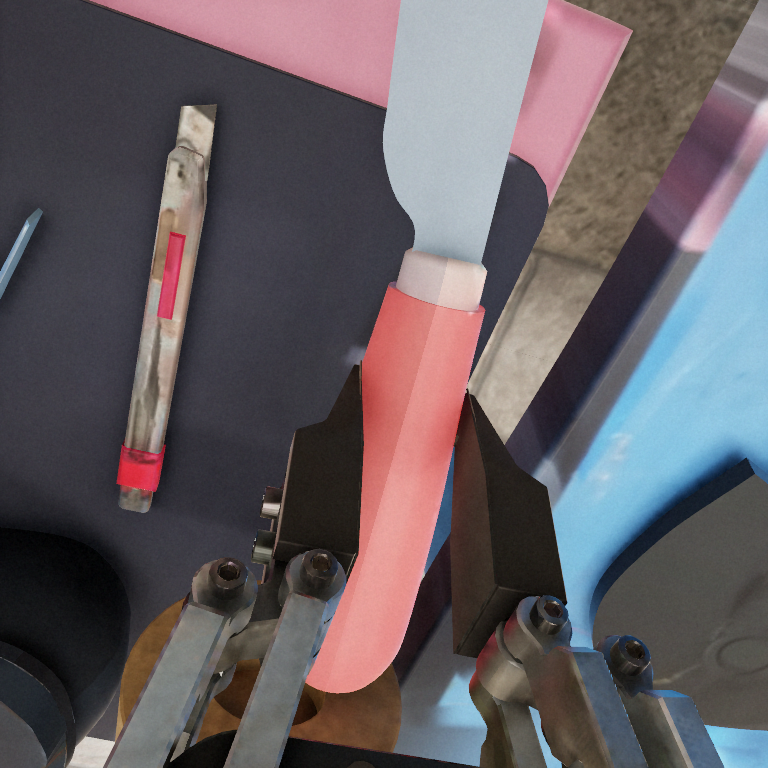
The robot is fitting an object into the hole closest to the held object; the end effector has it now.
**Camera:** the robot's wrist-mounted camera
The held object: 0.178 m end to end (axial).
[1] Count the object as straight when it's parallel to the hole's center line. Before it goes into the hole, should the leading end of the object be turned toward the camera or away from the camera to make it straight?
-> away
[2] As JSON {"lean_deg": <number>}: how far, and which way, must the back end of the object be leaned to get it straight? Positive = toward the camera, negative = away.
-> {"lean_deg": 8}
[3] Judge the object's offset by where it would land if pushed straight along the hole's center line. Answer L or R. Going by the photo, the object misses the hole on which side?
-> R
